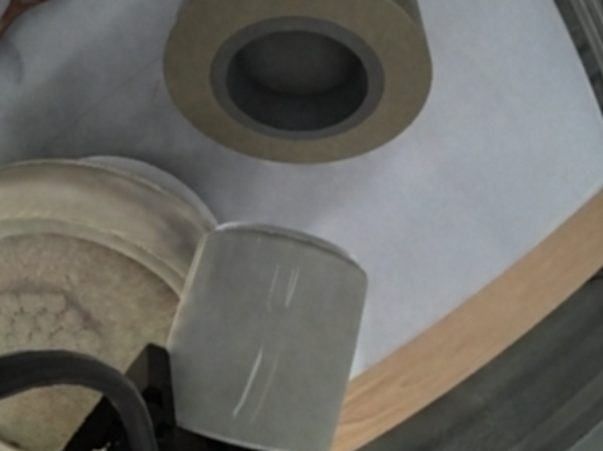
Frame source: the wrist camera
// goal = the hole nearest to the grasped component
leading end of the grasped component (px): [287, 251]
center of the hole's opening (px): [296, 86]
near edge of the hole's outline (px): [299, 30]
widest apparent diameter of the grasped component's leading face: 151 px
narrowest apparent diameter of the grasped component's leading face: 41 px
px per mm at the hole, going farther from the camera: 1.5
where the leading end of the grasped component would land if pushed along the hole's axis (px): [296, 86]
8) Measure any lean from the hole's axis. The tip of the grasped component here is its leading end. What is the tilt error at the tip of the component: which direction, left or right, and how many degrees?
Right, 10°
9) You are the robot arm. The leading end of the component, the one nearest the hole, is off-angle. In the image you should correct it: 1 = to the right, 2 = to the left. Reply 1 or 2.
2
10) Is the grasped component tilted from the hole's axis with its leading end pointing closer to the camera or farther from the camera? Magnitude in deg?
closer, 10°
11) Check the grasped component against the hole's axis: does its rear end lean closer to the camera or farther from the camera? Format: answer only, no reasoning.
farther
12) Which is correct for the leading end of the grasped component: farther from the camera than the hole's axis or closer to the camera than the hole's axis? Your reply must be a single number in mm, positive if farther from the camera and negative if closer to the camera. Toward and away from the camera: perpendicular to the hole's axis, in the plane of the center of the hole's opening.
0.5
